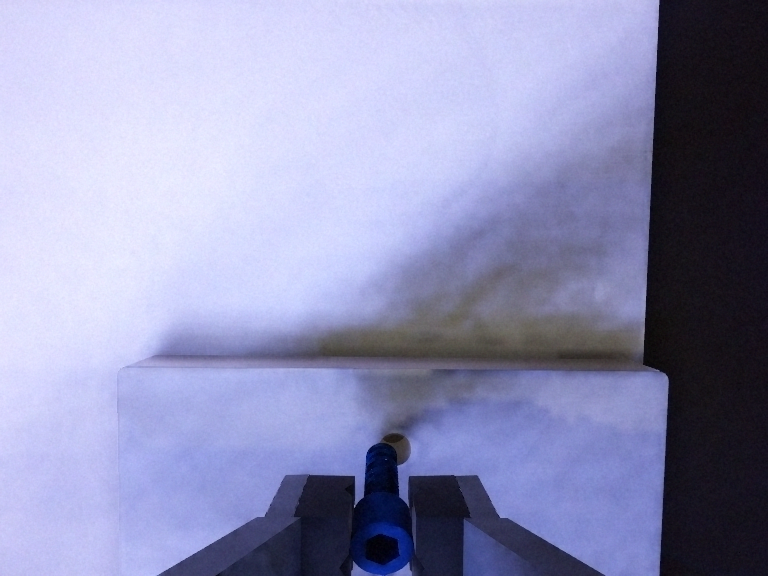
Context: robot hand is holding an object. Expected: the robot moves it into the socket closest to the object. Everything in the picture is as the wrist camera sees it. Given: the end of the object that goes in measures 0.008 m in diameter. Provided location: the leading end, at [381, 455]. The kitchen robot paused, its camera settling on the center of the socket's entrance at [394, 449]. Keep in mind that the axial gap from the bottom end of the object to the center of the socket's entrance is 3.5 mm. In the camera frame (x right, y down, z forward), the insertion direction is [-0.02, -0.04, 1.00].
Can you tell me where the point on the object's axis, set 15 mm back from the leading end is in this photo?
[381, 498]
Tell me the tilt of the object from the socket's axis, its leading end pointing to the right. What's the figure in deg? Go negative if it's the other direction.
1.2
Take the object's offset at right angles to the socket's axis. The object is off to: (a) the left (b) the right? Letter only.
a
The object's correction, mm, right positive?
3.6 mm
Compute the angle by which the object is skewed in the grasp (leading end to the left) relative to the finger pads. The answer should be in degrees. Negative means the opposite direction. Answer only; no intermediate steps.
-0.1
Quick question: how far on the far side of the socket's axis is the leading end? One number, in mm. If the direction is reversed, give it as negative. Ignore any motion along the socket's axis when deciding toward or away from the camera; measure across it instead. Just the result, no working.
-0.5
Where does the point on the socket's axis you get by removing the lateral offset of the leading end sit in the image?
[395, 456]
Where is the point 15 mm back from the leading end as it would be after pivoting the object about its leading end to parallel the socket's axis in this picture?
[382, 487]
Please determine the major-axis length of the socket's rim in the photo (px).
33
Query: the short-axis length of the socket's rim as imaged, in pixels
32
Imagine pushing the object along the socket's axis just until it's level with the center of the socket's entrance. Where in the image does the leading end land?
[381, 448]
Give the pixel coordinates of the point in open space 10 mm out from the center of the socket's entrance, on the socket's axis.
[396, 468]
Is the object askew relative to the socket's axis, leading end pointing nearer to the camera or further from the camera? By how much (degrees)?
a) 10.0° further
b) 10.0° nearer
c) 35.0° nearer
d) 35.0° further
b
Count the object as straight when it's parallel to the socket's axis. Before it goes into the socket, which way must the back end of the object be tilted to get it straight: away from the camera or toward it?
The back end must be tilted 10.0° toward the camera.
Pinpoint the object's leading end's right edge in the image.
[396, 454]
